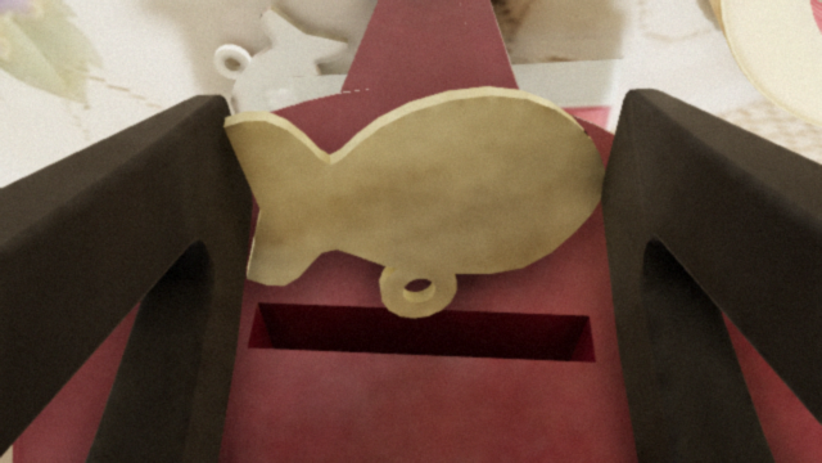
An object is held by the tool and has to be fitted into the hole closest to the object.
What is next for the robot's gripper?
Swing the object's back end 14° to the near side, pivoting on its leading end. Twist it 11° clockwise, as seen from its back end. Then guide it straight in.

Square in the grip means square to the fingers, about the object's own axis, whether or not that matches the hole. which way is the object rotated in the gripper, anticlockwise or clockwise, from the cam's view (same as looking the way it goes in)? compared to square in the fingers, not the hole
anticlockwise

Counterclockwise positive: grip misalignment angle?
+10°
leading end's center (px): (417, 312)
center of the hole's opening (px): (421, 331)
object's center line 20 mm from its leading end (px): (420, 181)
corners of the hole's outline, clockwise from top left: (257, 302), (589, 315), (596, 362), (247, 347)
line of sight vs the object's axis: 44°
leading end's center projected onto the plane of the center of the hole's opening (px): (416, 333)
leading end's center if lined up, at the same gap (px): (422, 310)
